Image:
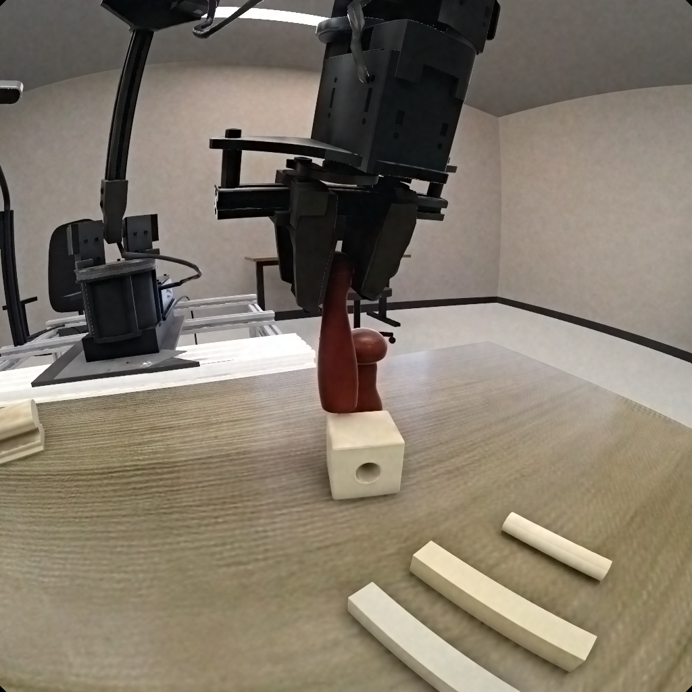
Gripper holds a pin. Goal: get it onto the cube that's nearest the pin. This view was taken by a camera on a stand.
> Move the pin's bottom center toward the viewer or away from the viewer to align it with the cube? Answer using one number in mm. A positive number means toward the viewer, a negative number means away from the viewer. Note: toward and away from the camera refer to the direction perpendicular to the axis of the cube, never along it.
+16.9
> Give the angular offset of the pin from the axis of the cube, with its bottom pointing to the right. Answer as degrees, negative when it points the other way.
+2
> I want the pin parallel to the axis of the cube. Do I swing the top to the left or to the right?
right
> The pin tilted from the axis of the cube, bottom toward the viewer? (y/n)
yes
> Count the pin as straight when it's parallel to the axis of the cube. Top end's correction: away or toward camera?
toward
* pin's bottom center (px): (339, 406)
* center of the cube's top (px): (363, 426)
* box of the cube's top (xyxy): [326, 408, 405, 448]
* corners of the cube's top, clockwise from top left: (326, 413), (388, 408), (405, 441), (332, 448)
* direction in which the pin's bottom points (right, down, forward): [0.04, 0.96, 0.27]
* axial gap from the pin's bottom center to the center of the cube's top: 1.2 mm
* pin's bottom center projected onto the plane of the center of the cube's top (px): (339, 408)
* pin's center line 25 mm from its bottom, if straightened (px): (338, 357)
